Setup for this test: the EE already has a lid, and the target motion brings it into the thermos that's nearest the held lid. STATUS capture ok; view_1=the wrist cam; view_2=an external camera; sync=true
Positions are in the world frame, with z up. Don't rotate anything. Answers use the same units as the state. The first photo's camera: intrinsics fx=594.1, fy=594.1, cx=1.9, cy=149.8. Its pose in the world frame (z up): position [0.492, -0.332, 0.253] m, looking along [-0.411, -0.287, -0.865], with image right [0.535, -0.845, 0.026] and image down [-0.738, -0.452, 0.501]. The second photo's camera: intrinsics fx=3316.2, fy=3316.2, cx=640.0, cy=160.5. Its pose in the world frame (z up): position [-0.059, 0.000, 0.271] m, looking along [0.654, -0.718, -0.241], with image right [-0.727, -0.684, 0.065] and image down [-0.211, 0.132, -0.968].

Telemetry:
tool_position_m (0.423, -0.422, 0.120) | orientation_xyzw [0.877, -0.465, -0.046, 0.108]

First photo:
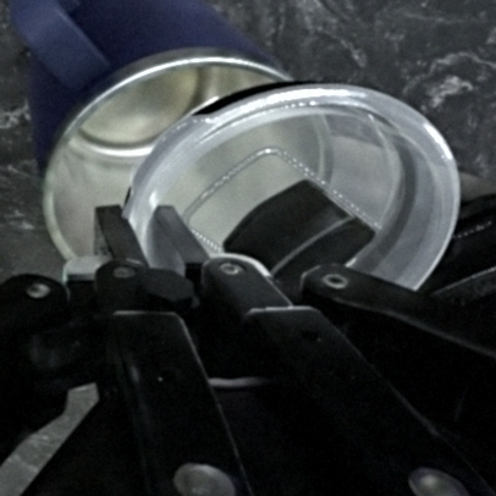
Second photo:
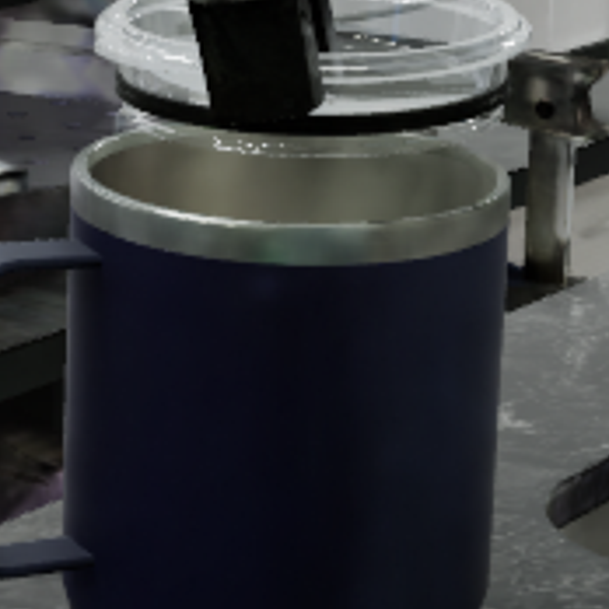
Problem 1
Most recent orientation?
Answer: [0.877, -0.465, -0.046, 0.108]
